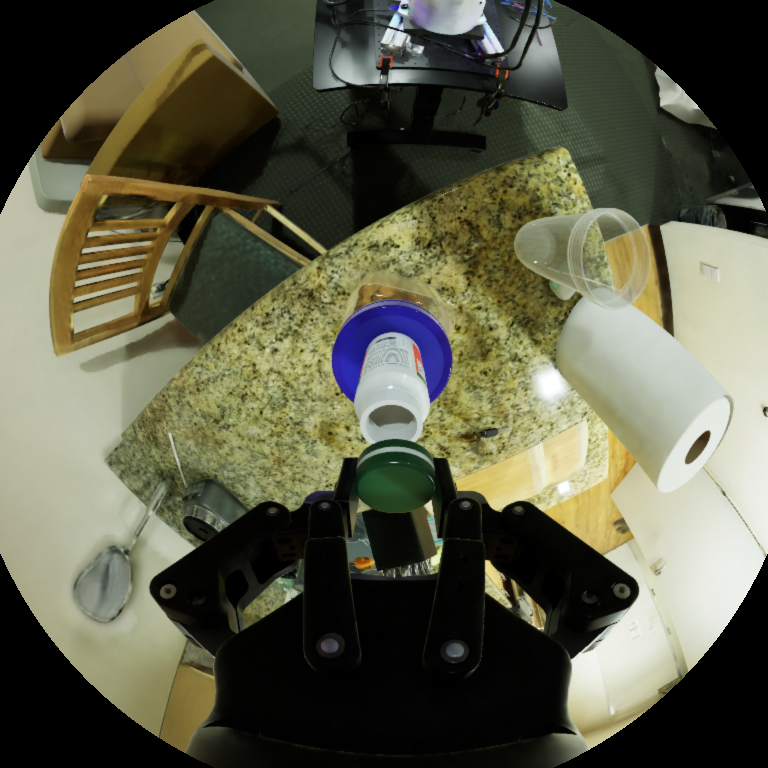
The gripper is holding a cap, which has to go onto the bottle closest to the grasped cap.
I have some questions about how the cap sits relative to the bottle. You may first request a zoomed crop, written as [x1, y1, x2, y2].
[320, 370, 480, 530]
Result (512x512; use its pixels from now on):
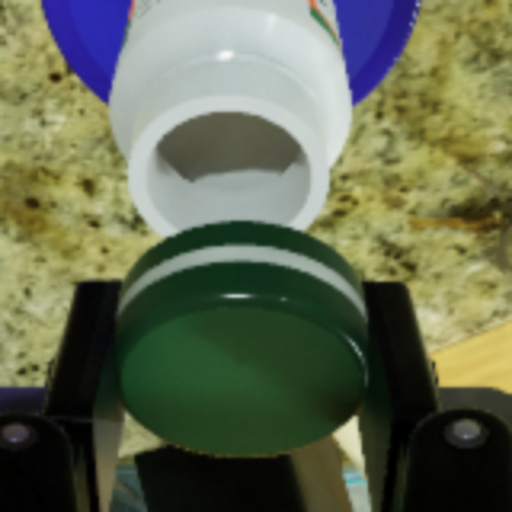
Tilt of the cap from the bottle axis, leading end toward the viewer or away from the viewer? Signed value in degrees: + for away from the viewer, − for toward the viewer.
-2
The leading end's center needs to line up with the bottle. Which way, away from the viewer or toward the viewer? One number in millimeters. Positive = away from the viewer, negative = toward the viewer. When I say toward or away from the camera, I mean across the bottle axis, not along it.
0.9
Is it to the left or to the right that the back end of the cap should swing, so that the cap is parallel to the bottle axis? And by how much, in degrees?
right, 1 deg
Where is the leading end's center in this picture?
(242,313)
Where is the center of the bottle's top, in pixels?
(228,181)
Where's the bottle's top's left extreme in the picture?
(126,179)
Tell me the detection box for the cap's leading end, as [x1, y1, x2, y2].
[119, 221, 366, 389]
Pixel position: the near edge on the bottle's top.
(229,94)
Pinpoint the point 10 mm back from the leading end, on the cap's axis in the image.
(241,361)
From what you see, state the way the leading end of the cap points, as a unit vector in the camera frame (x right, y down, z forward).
[0.05, -0.50, 0.87]
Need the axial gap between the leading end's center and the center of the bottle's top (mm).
35.6 mm
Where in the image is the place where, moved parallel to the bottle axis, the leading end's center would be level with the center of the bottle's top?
(243,177)
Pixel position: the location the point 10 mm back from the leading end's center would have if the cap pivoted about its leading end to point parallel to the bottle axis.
(242,360)
